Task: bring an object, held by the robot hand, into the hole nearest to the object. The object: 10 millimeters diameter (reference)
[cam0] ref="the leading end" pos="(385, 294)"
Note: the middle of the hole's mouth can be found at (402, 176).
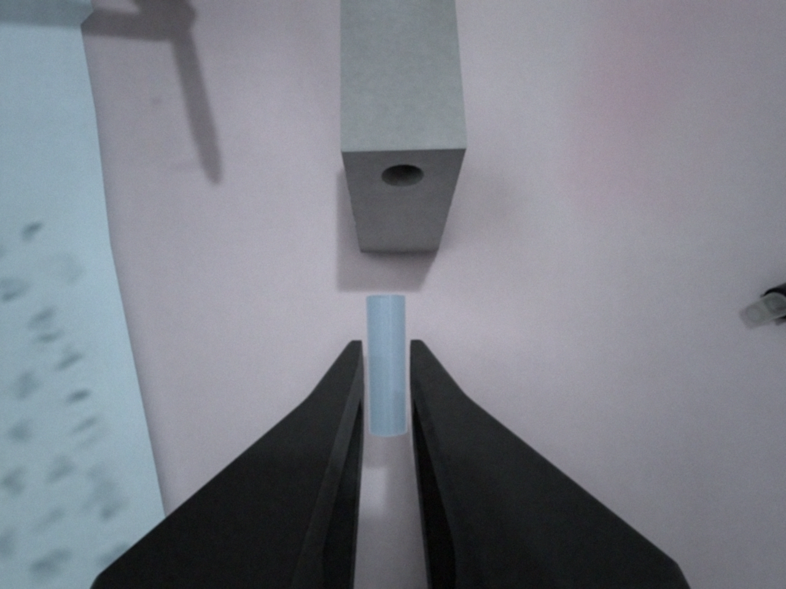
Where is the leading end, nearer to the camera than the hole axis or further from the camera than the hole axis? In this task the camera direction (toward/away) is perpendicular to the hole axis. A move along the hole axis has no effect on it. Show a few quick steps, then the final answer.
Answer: Leading end at (385, 294), hole at (402, 176)
Gap along the axis ≈ 27.6 mm
Pushed straight in, it lands at (382, 193)
Its miss has a component of 17.1 px further from the camera
Scale that way ≈ 1.94 px/mm
Offset = 17.1 / 1.94 = 8.8 mm
Final answer: Further

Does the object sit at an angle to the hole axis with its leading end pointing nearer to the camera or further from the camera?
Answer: Nearer

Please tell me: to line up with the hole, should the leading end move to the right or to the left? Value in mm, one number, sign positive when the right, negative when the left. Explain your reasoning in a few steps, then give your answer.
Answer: Leading end at (385, 294), hole at (402, 176)
Gap along the axis ≈ 27.6 mm
Pushed straight in, it lands at (382, 193)
Its miss has a component of 20.4 px to the left
Scale that way ≈ 3.91 px/mm
Offset = 20.4 / 3.91 = 5.2 mm
Final answer: 5.2
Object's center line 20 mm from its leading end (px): (387, 375)
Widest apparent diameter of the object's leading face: 40 px
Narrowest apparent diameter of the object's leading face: 3 px
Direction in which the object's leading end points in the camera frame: [-0.02, -1.00, 0.09]
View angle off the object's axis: 85°
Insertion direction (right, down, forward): [-0.03, -0.96, 0.26]
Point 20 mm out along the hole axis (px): (405, 252)
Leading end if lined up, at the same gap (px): (406, 283)
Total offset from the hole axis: 10.3 mm
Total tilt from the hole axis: 10°
